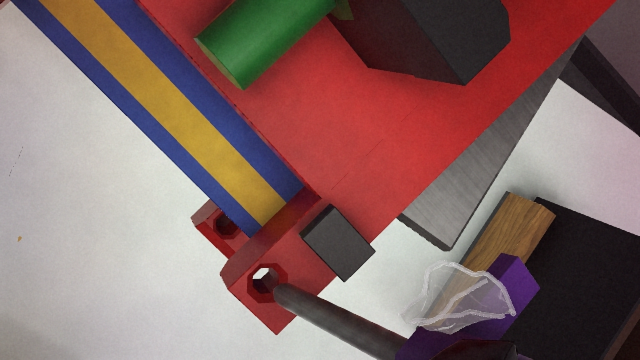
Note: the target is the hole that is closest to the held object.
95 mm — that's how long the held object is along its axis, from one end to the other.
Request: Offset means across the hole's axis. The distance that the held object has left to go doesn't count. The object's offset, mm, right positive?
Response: 2.1 mm

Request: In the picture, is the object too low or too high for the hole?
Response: It's too low in the picture.

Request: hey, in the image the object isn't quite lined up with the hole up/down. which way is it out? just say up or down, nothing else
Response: down

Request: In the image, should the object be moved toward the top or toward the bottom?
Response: Top

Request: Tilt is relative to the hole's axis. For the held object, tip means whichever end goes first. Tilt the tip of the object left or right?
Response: Right

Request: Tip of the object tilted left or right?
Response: Left

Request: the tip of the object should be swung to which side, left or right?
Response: right

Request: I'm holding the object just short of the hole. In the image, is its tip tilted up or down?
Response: Down

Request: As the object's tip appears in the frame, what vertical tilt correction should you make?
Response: Tip tilted up

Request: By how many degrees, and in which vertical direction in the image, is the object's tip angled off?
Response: 7° down
